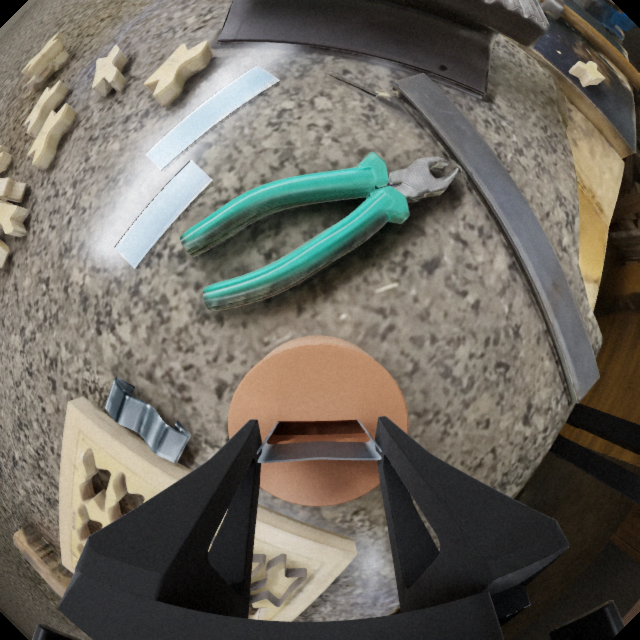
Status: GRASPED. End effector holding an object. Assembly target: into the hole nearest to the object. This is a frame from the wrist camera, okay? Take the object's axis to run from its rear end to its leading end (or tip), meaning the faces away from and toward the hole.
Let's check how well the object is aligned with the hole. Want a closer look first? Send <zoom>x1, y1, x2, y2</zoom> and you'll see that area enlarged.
<zoom>200, 300, 430, 530</zoom>
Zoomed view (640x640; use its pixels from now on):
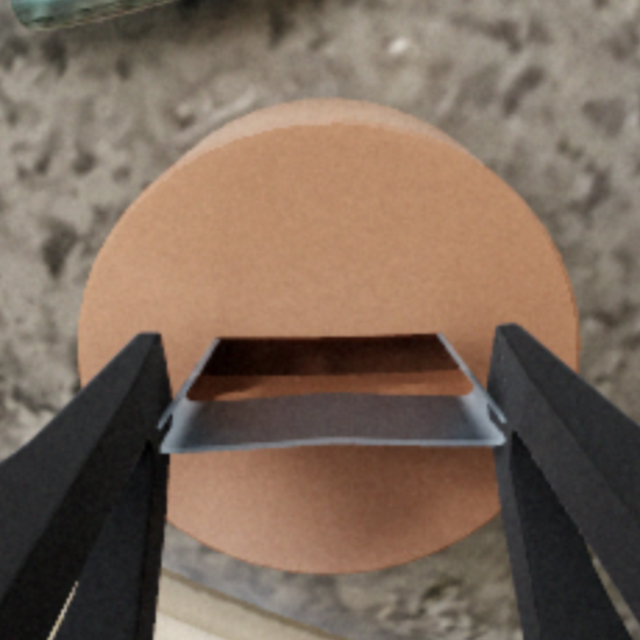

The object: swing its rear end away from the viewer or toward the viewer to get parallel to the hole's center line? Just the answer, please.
Away

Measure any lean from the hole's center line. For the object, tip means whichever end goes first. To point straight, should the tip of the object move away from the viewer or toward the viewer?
toward

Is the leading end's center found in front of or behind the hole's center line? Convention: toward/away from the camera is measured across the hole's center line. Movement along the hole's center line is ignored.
In front

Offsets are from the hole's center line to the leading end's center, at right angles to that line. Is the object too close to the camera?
Yes.

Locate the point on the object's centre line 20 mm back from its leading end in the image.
[330, 407]

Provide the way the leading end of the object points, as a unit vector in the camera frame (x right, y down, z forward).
[-0.02, 0.13, 0.99]

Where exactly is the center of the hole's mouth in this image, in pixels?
[329, 373]

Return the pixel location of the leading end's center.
[329, 371]

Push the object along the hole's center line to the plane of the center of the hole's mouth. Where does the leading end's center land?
[329, 363]

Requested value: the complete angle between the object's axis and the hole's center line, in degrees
9.3°
